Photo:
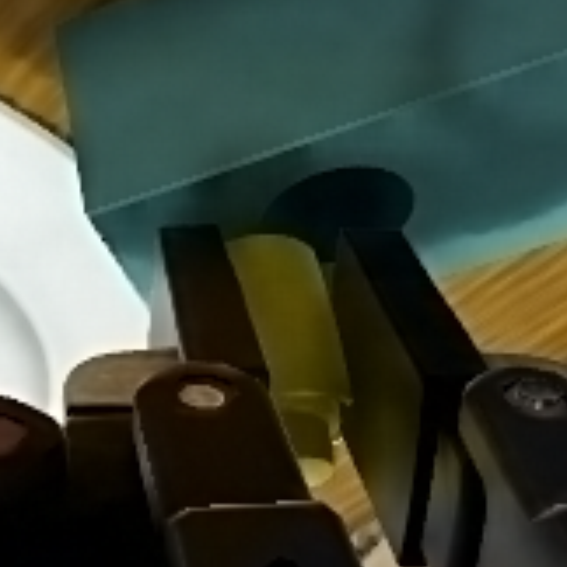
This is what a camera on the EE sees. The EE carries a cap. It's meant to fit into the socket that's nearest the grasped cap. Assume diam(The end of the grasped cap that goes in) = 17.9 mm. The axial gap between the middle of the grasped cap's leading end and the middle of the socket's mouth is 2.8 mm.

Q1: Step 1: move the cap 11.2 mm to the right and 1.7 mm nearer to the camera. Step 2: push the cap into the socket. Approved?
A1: No. Tilt the cap's rear end 3 degrees to the right and 4 degrees nearer to the camera, pivoting on its leading end. Then make that move, and slide it straight in.
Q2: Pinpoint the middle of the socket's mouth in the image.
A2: (336, 217)
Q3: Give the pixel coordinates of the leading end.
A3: (252, 268)
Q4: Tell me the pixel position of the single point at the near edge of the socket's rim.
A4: (326, 170)
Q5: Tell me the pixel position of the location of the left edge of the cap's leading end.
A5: (190, 281)
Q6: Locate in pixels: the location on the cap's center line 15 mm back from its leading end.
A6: (273, 378)
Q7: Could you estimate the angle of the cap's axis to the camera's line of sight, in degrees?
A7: 59 degrees
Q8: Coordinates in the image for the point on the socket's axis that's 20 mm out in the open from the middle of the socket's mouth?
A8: (378, 357)
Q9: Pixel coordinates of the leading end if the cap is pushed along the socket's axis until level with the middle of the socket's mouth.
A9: (247, 249)
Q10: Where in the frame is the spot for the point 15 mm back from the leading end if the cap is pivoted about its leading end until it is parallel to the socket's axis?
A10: (278, 373)
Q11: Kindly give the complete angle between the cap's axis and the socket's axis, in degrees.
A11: 5 degrees
